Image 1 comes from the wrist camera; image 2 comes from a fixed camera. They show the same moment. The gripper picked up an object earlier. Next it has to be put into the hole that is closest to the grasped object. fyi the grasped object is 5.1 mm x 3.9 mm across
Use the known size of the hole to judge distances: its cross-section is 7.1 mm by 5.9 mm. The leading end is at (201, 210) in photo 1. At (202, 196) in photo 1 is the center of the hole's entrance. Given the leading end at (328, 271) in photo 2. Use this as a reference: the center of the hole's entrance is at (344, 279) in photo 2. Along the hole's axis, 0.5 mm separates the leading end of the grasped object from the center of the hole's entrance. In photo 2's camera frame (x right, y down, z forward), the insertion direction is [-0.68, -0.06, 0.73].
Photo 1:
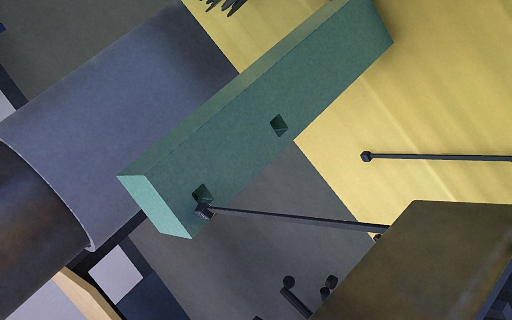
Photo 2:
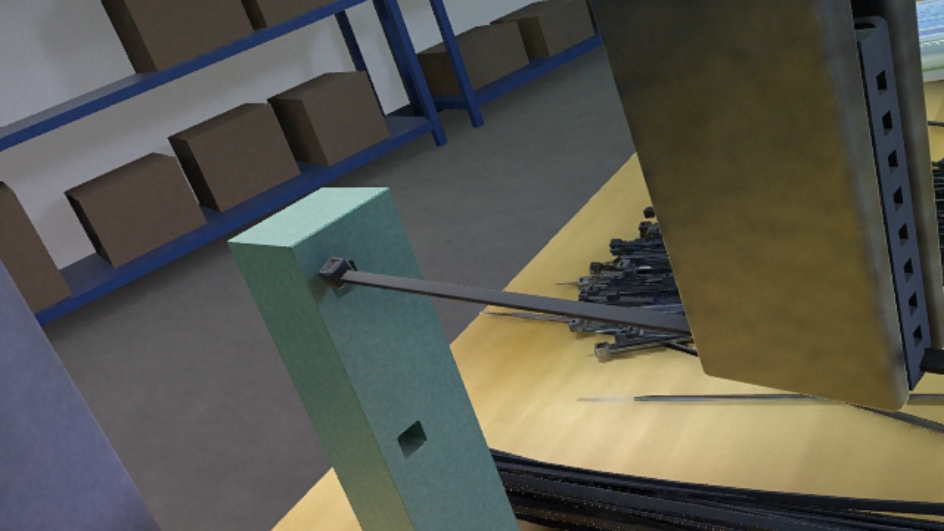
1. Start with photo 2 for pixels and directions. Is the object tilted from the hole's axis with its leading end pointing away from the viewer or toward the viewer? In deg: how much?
Away, 0.7°
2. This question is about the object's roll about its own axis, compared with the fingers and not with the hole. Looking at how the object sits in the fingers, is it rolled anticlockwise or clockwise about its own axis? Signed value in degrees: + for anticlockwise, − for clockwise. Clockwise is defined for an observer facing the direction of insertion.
15.8
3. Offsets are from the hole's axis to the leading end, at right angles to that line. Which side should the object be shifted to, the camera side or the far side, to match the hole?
The far side, 4.5 mm.
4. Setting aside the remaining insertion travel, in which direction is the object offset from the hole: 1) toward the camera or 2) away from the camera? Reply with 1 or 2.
1
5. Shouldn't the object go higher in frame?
No
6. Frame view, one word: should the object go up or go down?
down
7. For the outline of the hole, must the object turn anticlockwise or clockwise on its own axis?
Clockwise
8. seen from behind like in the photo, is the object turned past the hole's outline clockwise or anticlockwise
anticlockwise
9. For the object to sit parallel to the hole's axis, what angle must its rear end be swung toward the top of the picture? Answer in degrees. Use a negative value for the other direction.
0.8
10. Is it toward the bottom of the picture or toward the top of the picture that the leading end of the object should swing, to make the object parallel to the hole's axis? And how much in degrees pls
Down, 0.8°
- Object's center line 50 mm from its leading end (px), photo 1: (293, 221)
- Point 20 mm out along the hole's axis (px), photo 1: (233, 198)
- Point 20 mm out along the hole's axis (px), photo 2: (405, 286)
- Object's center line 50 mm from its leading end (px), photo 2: (500, 295)
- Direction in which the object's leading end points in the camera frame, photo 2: [-0.67, -0.07, 0.74]
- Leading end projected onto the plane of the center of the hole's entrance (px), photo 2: (327, 271)
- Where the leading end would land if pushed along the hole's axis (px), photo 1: (200, 210)
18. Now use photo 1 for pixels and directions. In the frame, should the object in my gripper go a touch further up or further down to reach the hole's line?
up
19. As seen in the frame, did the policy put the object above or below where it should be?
Below
